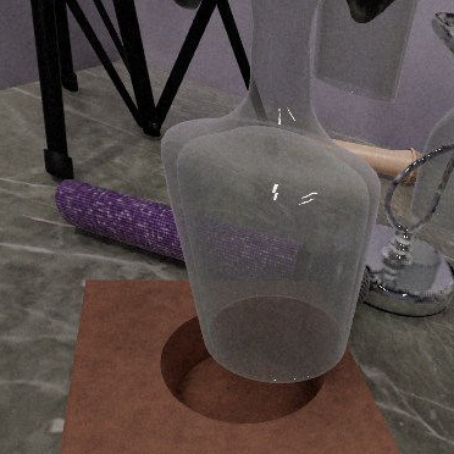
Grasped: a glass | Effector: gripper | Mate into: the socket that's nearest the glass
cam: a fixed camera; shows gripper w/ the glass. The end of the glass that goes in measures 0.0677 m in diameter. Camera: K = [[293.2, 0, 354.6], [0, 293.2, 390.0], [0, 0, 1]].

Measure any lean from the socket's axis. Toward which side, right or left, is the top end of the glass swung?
left

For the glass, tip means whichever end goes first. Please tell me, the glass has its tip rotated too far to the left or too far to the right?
Too far to the right.

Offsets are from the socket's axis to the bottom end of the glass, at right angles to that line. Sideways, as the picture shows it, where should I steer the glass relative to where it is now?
Further left

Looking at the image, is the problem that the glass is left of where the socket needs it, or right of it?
It's right of it.

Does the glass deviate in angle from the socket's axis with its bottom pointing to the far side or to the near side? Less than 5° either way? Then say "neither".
neither

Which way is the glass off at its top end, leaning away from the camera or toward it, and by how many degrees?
Away from the camera, 3.9°

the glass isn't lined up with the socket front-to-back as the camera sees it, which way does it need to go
forward, toward the camera

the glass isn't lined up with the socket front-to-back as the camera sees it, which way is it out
back, away from the camera

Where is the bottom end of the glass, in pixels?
(279, 333)

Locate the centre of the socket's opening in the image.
(250, 356)

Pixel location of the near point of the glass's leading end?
(279, 384)

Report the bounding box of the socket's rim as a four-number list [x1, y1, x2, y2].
[160, 306, 326, 423]

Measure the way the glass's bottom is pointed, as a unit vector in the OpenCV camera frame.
[-0.20, 0.65, 0.74]

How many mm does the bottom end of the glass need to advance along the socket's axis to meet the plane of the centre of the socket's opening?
3.6 mm

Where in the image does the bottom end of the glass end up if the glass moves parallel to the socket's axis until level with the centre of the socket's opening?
(278, 338)
